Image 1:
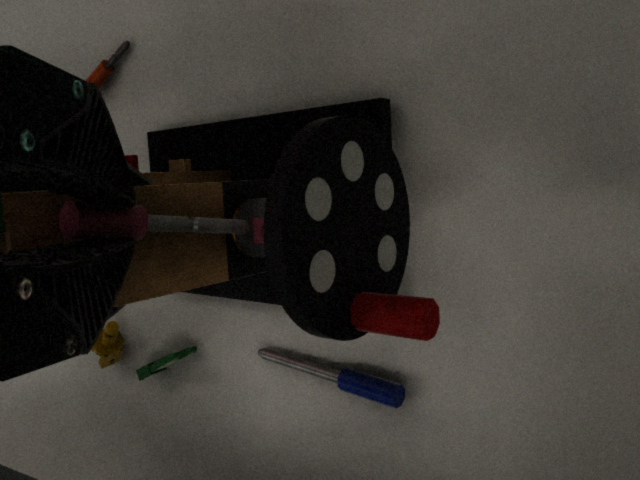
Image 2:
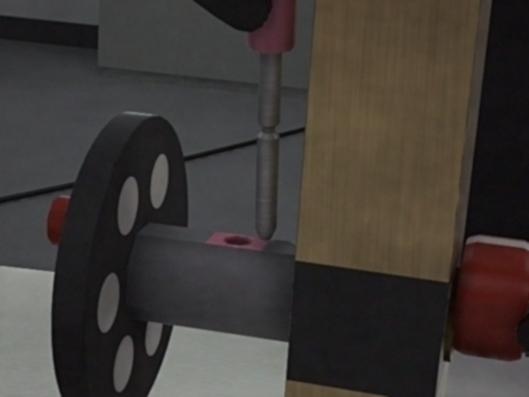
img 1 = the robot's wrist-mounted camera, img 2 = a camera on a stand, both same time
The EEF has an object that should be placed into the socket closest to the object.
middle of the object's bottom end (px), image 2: (265, 238)
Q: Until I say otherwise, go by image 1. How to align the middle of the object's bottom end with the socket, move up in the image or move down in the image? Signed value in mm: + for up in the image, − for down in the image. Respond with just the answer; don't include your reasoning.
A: -2.7
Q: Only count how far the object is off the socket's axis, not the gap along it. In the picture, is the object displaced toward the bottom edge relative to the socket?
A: No
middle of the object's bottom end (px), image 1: (248, 227)
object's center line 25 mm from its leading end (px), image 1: (204, 225)
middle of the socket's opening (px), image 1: (266, 230)
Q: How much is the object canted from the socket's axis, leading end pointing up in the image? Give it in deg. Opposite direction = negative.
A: -7
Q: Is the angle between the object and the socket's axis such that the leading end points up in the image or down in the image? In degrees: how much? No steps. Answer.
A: 7 degrees down
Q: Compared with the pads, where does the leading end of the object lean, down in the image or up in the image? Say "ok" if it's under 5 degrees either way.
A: ok
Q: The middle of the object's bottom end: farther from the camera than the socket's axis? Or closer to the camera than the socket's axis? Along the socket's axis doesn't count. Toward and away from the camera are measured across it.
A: farther
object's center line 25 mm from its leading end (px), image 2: (267, 154)
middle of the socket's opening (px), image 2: (238, 240)
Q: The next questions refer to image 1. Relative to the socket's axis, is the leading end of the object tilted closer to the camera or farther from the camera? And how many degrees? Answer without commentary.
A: 1 degree farther
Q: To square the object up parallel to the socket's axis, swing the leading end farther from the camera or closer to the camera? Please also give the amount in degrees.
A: 1 degree closer
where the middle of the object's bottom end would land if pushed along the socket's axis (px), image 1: (252, 226)
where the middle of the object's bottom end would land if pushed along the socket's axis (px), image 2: (264, 246)
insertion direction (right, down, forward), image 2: [-0.07, 0.95, 0.29]
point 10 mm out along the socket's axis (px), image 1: (250, 233)
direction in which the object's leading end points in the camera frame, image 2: [-0.03, 0.91, 0.41]
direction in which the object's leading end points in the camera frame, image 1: [0.61, 0.01, 0.79]
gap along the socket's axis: 2.4 mm
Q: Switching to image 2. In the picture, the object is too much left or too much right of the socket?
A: Too much right
